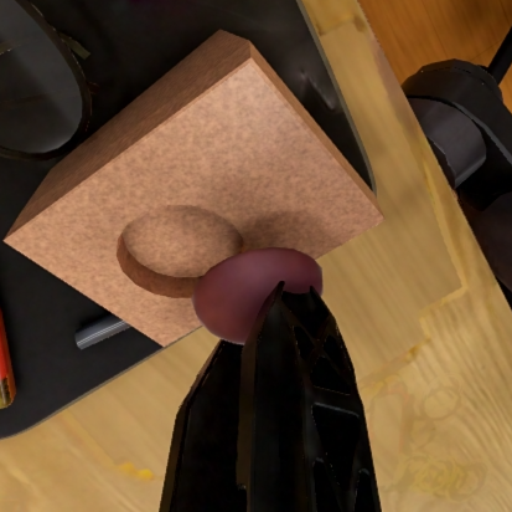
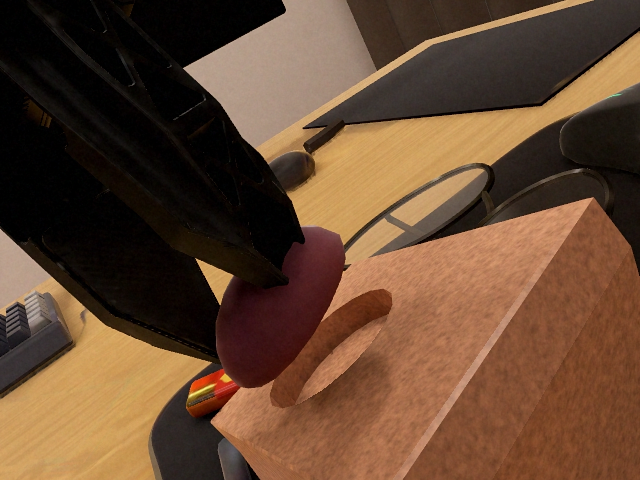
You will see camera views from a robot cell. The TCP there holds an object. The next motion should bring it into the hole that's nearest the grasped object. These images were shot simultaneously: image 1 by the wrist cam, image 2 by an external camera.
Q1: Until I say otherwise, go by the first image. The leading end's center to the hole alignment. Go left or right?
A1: left
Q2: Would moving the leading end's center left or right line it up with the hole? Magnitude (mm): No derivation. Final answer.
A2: left, 24.7 mm
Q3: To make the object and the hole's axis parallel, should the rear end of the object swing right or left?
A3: left
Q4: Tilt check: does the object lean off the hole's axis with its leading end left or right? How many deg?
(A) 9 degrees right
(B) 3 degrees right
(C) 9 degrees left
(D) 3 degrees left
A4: C
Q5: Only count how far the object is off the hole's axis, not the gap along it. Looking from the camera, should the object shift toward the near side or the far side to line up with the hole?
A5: Far side
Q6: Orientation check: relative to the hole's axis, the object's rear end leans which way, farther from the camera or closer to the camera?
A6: farther
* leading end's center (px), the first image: (257, 281)
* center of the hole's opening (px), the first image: (182, 254)
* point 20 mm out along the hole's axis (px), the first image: (175, 304)
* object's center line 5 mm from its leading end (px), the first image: (260, 297)
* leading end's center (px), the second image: (295, 311)
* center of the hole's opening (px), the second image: (329, 344)
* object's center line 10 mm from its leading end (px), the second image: (258, 288)
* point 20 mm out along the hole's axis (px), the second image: (281, 293)
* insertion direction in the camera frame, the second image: [0.65, 0.74, 0.17]
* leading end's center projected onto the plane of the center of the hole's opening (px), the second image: (352, 373)
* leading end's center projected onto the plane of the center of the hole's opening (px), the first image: (254, 234)
